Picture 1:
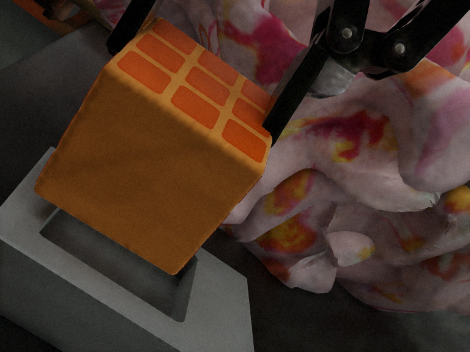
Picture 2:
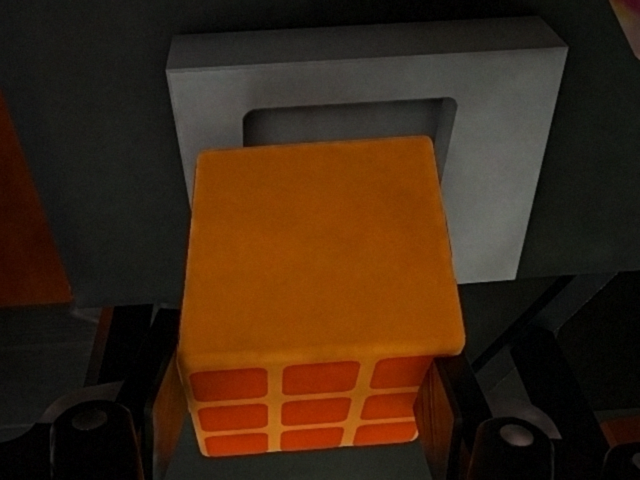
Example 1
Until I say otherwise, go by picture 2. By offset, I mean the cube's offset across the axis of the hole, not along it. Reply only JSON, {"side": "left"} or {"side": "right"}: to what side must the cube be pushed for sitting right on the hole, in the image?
{"side": "right"}

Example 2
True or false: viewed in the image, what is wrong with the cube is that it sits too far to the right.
False

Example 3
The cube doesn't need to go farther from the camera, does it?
Yes, it does.

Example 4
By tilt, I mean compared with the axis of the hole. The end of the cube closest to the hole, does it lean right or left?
It leans right.

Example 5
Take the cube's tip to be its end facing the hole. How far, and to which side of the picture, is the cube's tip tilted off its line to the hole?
3° to the right

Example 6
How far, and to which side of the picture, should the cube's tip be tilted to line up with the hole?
3° to the left

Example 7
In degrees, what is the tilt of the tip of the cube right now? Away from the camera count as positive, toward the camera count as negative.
-14°
